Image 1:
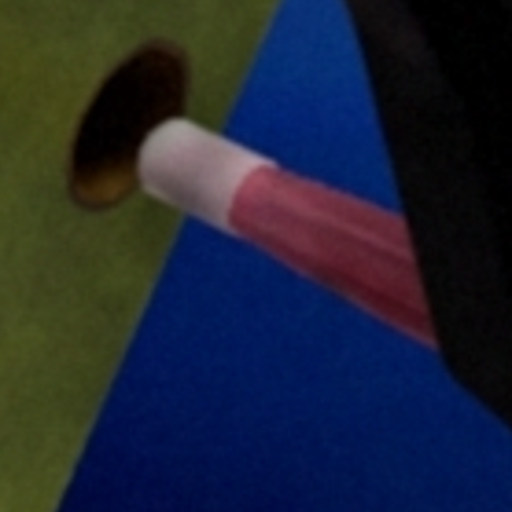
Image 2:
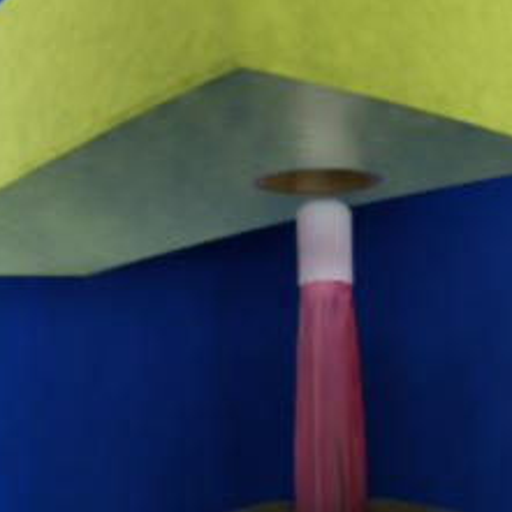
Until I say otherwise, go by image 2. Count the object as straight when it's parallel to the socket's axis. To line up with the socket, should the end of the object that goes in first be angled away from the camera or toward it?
toward
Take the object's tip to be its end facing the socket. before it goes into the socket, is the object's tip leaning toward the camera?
no
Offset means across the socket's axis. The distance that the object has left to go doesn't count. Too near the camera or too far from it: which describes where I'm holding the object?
Too far from it.
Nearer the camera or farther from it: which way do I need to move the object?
Nearer the camera.
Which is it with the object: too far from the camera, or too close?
Too far from the camera, 2 mm.
